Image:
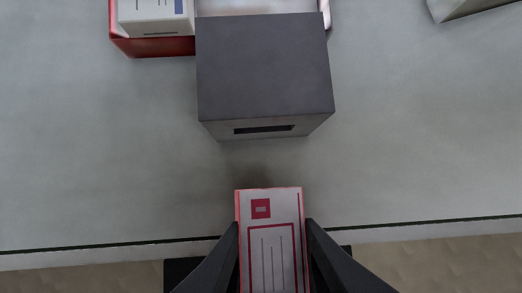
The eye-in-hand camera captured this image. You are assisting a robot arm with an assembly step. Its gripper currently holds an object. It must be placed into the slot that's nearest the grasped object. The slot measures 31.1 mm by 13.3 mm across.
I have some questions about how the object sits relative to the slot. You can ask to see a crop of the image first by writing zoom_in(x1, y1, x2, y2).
zoom_in(110, 43, 360, 293)
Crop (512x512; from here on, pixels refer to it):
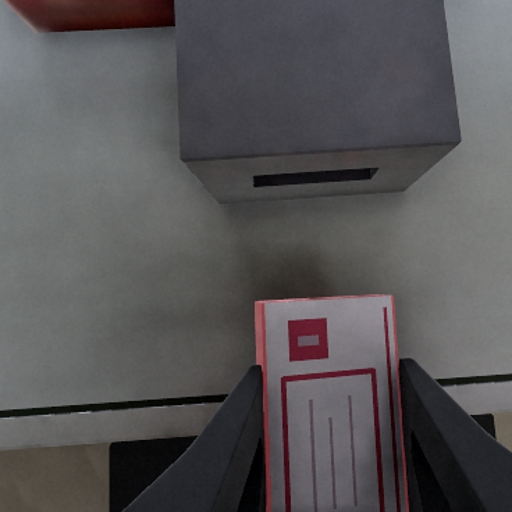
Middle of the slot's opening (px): x=313, y=177
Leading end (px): x=322, y=298
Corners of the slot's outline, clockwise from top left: x=249, y=175, x=379, y=167, x=370, y=179, x=254, y=187
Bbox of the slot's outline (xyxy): [249, 167, 379, 187]
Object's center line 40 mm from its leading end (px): x=332, y=483
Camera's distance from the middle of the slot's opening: 12.3 cm
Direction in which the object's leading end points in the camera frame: [-0.05, -0.99, 0.14]
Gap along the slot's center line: 30 mm
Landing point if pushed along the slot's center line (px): x=312, y=172
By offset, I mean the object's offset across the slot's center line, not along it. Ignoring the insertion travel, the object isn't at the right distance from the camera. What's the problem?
It's too close to the camera.
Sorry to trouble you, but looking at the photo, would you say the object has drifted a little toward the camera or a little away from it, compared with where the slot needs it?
toward
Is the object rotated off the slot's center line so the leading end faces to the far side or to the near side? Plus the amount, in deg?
Near side, 1 deg
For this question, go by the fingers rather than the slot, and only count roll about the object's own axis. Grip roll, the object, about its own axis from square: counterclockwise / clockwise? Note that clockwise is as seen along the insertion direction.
Clockwise
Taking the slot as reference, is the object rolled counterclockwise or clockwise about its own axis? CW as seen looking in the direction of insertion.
Clockwise
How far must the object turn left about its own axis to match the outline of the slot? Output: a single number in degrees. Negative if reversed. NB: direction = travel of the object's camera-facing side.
+11
